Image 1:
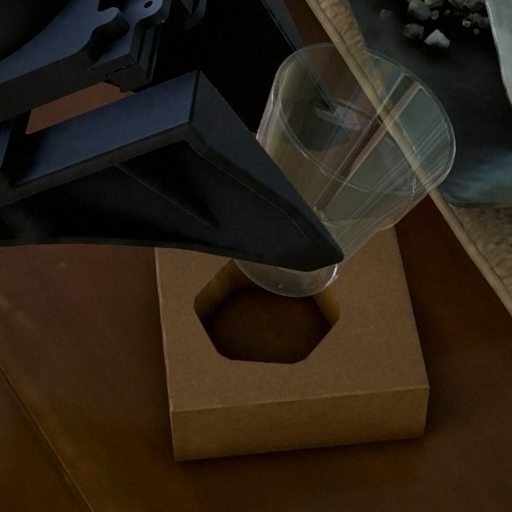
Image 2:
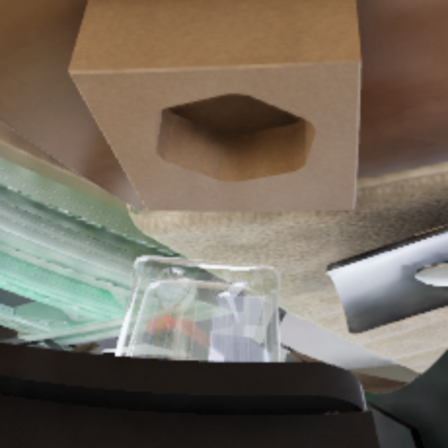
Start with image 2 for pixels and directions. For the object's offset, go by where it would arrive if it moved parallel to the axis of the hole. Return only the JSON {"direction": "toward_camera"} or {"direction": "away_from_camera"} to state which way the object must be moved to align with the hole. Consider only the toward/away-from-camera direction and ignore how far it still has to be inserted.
{"direction": "toward_camera"}
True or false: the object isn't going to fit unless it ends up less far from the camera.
True
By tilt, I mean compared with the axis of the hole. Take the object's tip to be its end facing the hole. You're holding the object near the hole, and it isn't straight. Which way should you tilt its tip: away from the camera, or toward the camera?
away
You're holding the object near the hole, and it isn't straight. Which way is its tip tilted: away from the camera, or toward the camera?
toward
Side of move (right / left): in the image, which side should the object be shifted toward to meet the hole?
Right
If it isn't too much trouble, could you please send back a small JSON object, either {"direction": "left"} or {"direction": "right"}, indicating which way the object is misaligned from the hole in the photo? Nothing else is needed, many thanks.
{"direction": "left"}
